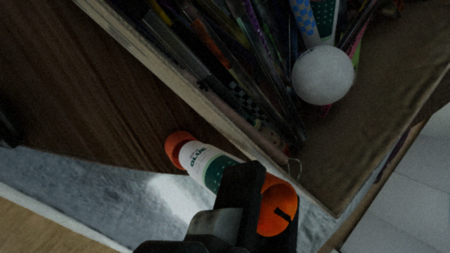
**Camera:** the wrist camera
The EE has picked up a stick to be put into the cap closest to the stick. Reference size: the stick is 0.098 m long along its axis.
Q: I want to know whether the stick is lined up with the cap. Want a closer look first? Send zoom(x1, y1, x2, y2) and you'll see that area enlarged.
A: zoom(150, 110, 250, 210)
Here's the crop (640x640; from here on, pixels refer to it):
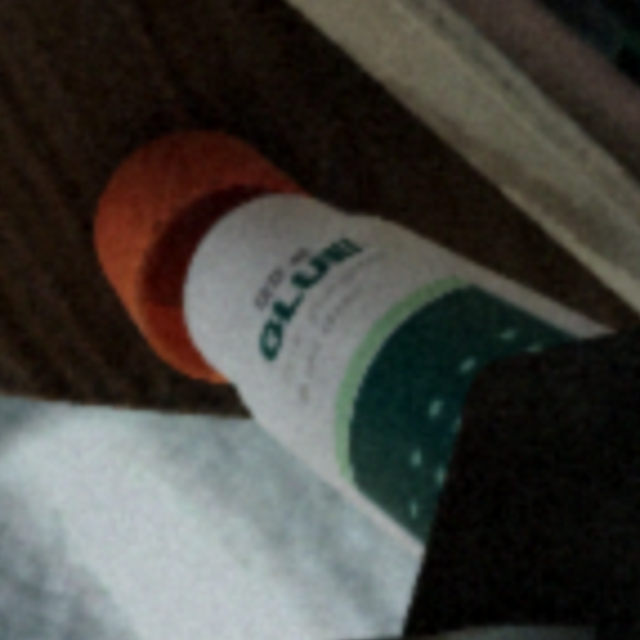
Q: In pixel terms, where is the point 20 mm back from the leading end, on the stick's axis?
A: (345, 334)
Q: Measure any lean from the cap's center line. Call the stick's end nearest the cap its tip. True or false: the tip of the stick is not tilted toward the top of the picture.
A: True
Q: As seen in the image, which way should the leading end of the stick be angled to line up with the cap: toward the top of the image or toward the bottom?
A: top
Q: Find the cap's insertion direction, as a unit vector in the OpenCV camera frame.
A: [-0.41, -0.23, 0.88]
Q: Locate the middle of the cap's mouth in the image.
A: (241, 280)
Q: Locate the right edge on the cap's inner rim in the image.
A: (335, 266)
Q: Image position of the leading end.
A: (277, 290)
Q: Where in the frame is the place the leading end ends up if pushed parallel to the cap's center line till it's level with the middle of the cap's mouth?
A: (266, 278)
